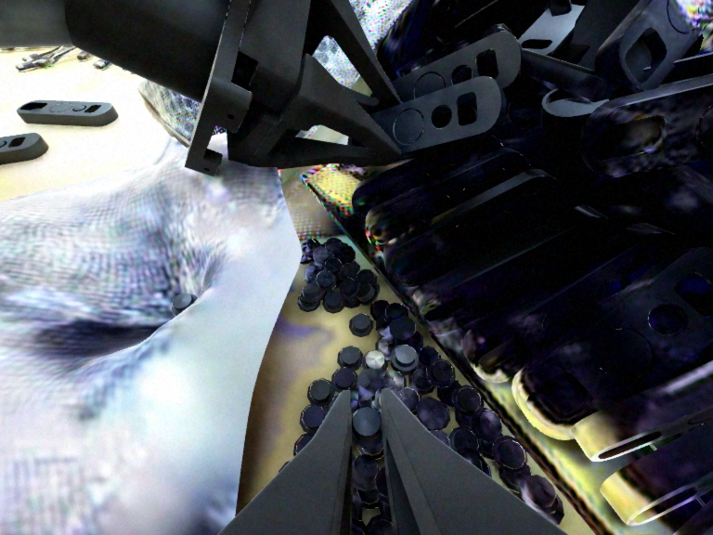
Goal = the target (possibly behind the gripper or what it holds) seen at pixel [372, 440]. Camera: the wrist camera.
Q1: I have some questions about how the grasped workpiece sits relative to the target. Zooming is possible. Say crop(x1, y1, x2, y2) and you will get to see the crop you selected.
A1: crop(320, 390, 420, 490)
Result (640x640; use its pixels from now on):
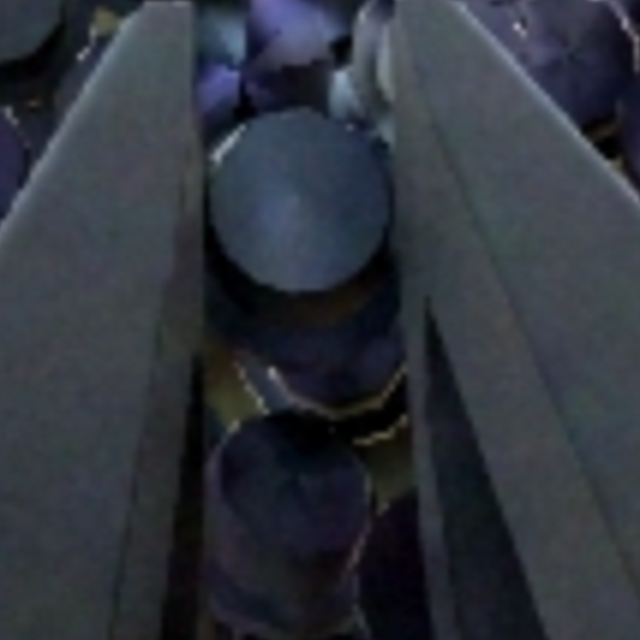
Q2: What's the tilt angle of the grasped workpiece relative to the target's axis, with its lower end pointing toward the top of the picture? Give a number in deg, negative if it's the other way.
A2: -10
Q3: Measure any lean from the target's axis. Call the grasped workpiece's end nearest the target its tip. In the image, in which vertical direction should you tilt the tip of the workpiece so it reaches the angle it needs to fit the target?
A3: Up
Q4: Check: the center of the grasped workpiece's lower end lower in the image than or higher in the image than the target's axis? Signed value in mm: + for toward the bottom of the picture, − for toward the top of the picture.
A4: 2
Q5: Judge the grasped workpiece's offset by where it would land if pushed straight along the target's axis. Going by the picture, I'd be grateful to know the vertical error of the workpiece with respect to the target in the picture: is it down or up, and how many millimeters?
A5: Down, 2 mm
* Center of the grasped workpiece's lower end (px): (297, 242)
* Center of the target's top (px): (337, 320)
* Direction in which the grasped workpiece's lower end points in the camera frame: [0.00, 0.76, 0.66]
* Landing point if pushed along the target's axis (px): (294, 351)
